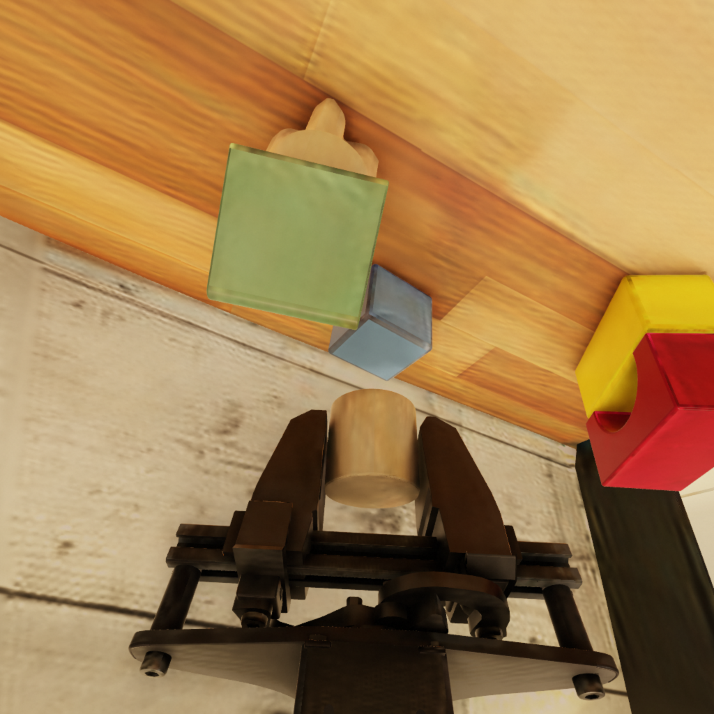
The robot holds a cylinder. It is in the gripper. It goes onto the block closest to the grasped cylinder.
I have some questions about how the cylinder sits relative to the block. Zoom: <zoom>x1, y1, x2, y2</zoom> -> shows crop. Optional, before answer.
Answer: <zoom>240, 260, 500, 520</zoom>
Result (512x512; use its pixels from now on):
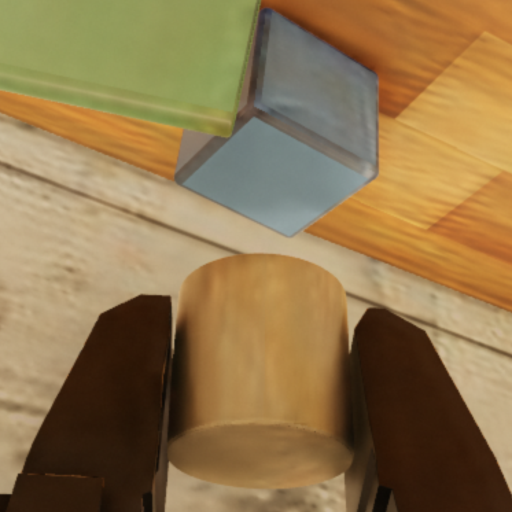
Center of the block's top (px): (273, 181)
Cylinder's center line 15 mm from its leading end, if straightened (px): (254, 376)
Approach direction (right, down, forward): [0.11, -0.78, 0.61]
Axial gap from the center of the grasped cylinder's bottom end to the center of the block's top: 26 mm
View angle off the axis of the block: 51.1 degrees
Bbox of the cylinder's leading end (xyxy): [178, 251, 345, 336]
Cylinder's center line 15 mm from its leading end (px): (260, 376)
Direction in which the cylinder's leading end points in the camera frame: [0.04, -0.79, 0.61]
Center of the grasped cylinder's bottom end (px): (262, 297)
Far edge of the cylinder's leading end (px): (258, 336)
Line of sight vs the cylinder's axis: 59.7 degrees

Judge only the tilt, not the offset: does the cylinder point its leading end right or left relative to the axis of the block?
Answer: Left

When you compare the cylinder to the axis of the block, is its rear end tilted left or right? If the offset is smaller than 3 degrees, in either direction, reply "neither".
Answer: Right
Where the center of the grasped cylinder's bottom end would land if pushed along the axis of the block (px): (273, 183)
